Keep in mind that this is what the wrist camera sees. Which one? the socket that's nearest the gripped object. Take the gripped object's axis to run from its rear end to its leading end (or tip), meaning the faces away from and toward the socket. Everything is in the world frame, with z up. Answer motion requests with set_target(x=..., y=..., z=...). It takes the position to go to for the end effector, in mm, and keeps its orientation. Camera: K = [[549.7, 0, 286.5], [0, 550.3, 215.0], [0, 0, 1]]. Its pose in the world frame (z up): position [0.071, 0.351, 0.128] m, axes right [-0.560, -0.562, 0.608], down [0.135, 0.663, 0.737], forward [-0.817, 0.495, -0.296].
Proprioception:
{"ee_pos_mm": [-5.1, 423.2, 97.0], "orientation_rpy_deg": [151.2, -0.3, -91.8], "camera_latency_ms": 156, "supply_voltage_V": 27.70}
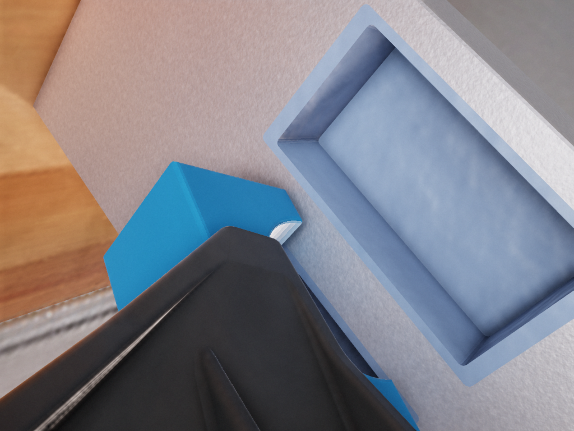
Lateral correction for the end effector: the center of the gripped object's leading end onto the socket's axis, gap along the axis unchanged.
set_target(x=-5.1, y=437.4, z=90.4)
